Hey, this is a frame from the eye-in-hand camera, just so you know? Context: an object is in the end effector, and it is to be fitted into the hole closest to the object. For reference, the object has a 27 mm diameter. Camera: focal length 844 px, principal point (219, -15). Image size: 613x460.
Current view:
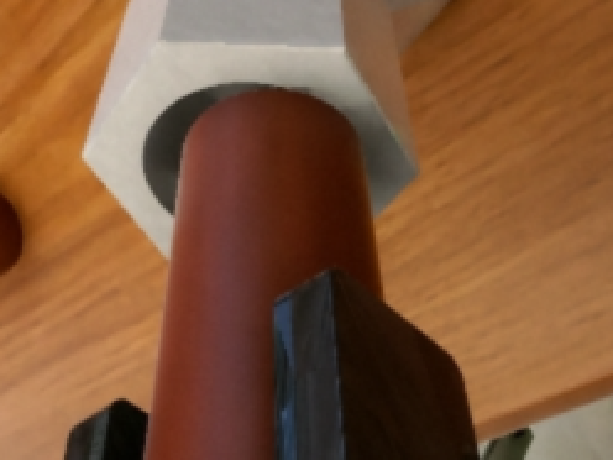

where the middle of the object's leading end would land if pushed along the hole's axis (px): (272, 155)
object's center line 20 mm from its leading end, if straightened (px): (269, 265)
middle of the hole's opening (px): (248, 167)
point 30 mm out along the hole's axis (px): (237, 339)
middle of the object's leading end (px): (272, 158)
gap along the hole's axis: 1 mm
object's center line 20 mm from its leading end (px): (273, 265)
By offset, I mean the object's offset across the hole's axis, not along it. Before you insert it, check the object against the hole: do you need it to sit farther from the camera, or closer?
Farther
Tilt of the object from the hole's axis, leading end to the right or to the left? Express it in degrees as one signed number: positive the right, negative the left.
-1
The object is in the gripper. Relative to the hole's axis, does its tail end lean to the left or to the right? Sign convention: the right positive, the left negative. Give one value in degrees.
+1
